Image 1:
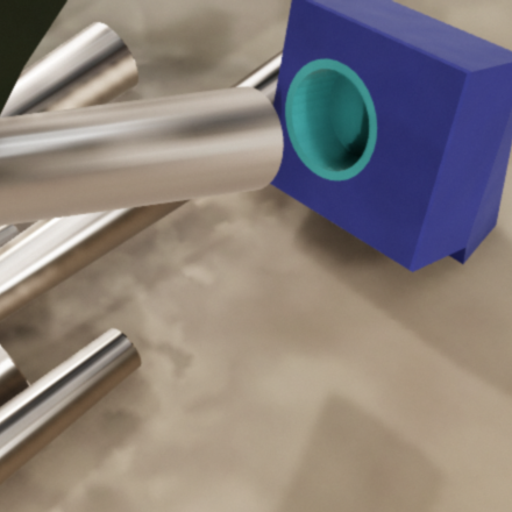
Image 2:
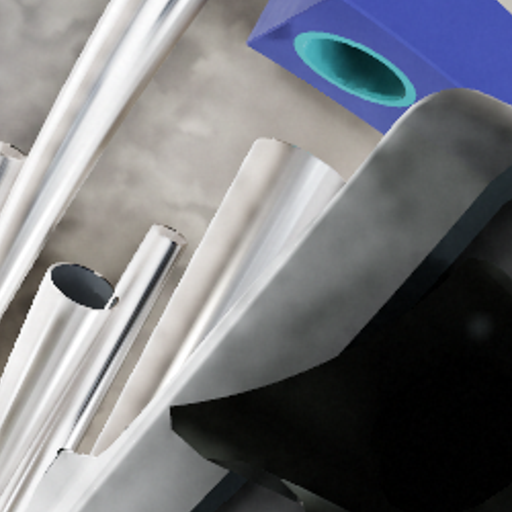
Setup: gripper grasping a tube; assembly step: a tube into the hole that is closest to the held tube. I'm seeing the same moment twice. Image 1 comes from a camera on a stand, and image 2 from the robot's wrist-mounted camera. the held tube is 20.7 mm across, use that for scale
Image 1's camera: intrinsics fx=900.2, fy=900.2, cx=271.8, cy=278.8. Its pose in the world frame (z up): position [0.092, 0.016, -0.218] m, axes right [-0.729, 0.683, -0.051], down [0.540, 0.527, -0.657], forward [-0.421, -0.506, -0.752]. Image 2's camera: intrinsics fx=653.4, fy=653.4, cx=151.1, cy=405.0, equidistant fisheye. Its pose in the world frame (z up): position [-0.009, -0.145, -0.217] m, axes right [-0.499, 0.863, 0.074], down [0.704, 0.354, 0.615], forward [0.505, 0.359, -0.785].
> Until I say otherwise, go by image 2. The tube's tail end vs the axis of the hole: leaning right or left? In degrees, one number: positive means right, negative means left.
-2

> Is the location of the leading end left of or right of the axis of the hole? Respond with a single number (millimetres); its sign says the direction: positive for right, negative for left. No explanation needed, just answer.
-0.6

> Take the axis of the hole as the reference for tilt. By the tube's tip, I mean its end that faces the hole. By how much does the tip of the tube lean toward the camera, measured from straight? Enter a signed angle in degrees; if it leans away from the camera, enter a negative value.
-5°

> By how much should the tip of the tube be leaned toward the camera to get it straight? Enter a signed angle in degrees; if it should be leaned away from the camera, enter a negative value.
5°
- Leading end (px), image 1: (249, 138)
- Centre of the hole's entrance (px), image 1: (329, 121)
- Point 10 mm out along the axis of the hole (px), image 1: (297, 129)
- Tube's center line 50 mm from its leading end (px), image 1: (22, 169)
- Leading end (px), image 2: (302, 167)
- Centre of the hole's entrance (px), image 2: (354, 70)
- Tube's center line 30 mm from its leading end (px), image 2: (227, 299)
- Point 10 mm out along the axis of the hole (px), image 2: (334, 111)
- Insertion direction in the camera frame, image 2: [0.44, -0.87, -0.21]
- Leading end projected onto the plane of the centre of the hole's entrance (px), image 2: (352, 68)
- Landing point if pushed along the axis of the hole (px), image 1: (327, 118)
